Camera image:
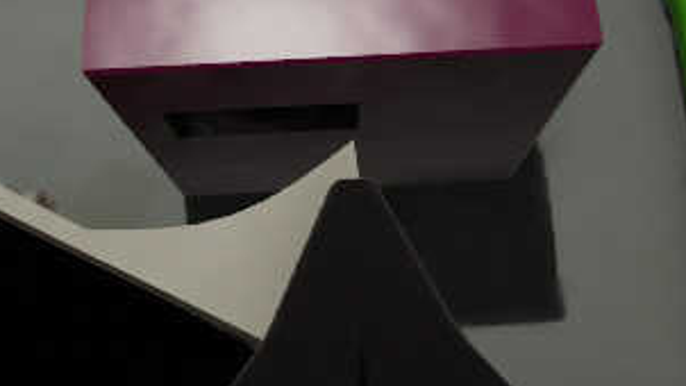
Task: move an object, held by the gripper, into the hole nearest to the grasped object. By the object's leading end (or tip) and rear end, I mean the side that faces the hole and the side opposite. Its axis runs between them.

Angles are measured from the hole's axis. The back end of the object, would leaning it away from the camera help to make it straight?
Yes
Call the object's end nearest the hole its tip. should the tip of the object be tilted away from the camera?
no
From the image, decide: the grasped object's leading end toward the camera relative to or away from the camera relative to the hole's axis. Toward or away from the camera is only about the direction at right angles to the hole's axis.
toward
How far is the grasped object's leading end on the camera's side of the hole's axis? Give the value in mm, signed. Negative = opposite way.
5
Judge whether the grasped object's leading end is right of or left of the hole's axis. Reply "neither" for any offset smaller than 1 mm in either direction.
right
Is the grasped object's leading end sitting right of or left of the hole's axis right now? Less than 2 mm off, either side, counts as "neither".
right
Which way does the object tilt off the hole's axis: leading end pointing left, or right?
right
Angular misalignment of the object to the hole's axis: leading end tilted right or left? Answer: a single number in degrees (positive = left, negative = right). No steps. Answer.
-28
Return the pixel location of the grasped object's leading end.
[354, 151]
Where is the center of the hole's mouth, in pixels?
[264, 121]
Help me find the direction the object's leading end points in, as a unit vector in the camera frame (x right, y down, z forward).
[0.42, -0.80, 0.44]
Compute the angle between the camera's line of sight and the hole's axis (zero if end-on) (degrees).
74 degrees
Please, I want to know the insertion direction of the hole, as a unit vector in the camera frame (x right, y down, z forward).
[-0.05, -0.91, 0.41]
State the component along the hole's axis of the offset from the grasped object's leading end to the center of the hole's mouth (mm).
6 mm
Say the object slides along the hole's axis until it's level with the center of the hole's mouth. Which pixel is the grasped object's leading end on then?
[351, 106]
